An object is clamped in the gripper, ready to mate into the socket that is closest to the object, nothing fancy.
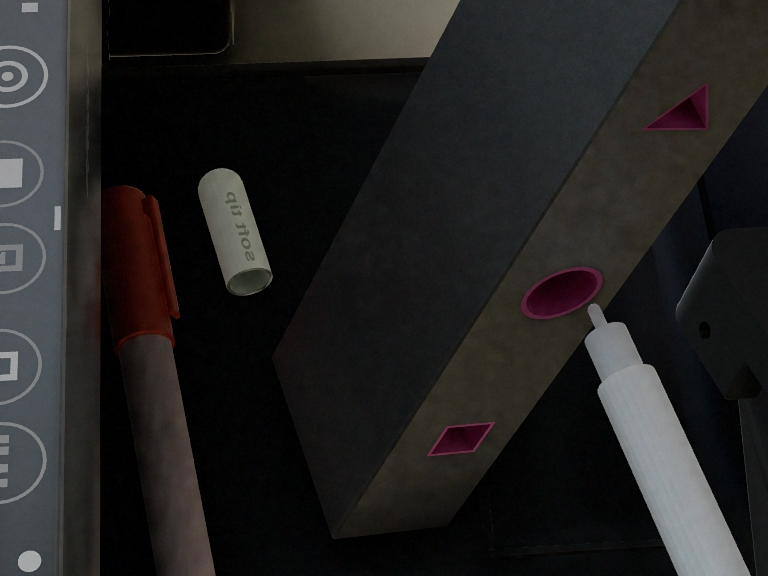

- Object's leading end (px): [591, 304]
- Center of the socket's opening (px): [561, 293]
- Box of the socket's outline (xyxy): [525, 270, 597, 315]
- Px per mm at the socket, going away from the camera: 2.5
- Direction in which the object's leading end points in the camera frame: [-0.31, -0.81, 0.50]
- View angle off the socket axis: 61°
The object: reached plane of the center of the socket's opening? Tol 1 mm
No
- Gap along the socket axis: 3.8 mm
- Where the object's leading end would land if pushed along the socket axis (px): [584, 289]
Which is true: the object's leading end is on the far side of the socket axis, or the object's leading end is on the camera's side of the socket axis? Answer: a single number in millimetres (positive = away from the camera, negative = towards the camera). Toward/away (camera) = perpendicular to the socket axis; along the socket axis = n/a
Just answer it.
+2.2
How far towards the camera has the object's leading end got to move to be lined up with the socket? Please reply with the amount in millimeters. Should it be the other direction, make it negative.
+2.2
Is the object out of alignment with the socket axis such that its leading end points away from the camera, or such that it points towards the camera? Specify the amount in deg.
1° towards
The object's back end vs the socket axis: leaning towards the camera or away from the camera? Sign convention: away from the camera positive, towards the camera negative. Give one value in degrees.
+1
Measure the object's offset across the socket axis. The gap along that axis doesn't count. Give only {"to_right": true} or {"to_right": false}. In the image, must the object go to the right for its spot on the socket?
{"to_right": false}
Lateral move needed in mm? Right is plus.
-4.4 mm
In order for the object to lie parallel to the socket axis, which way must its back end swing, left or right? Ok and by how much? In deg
0°
